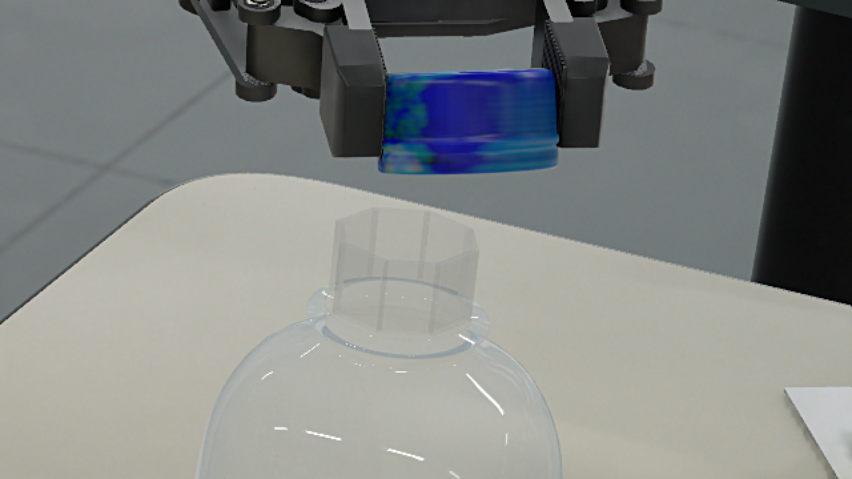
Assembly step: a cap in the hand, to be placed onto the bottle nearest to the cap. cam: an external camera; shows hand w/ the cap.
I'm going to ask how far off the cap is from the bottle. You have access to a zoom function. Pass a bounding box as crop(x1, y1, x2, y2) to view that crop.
crop(160, 0, 600, 440)
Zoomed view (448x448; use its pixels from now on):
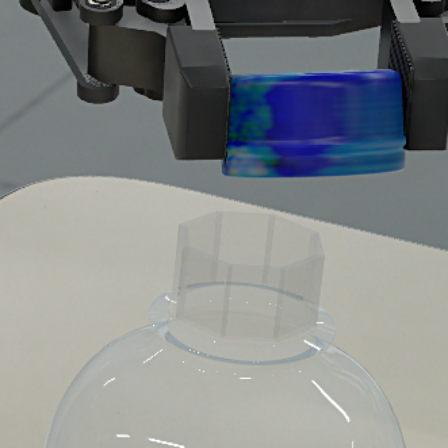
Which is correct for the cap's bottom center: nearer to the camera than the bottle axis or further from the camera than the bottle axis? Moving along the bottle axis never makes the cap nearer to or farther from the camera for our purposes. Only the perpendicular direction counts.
further
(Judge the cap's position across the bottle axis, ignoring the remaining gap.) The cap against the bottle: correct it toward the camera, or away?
toward the camera
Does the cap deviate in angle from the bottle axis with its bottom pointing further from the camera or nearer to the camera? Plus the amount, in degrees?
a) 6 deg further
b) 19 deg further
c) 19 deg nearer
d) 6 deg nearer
c
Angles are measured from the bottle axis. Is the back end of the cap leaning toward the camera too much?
No
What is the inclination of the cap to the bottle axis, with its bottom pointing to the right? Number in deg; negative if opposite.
8
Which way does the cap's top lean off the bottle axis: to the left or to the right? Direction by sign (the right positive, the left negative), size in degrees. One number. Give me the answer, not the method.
-8
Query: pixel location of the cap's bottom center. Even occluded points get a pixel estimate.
(313, 172)
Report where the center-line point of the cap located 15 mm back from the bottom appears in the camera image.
(311, 84)
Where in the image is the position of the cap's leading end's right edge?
(405, 169)
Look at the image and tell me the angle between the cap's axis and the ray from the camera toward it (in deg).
87 deg
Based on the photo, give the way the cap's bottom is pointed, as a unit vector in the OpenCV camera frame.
[0.03, 1.00, 0.07]
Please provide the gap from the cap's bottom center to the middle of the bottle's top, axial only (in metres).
0.0123 m
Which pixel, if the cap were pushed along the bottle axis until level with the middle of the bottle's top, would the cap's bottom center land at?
(306, 238)
